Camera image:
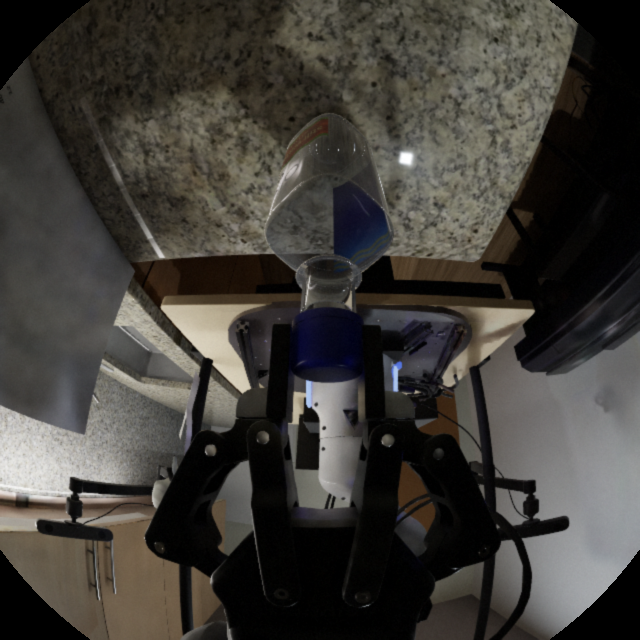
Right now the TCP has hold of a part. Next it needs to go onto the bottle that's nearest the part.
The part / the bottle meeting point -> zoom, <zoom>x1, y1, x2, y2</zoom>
<zoom>240, 280, 370, 410</zoom>
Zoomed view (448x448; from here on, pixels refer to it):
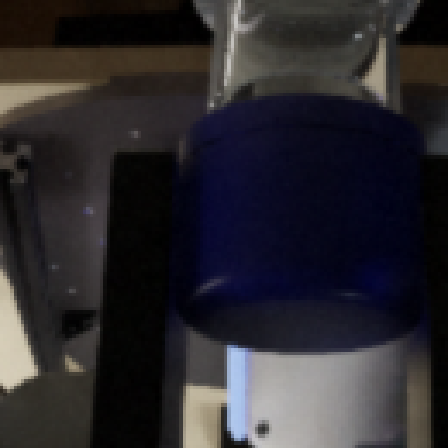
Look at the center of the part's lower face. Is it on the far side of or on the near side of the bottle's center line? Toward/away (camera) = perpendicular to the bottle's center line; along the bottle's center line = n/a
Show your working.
Leading end at (303, 154), bottle at (304, 120)
Gap along the axis ≈ 6.8 mm
Pushed straight on, it lands at (304, 106)
Its miss has a component of 13.8 px to the near side
Scale that way ≈ 4.07 px/mm
Offset = 13.8 / 4.07 = 3.4 mm
=> Near side
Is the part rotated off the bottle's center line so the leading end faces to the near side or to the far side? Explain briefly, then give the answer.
If it were straight, the part would be seen about 61° from end-on
It's seen about 64° from end-on
Its back end leans 64 - 61 = 3° to the far side, so its leading end points to the near side
=> Near side
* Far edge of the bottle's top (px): (303, 167)
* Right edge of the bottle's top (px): (401, 122)
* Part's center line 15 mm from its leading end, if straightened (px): (301, 267)
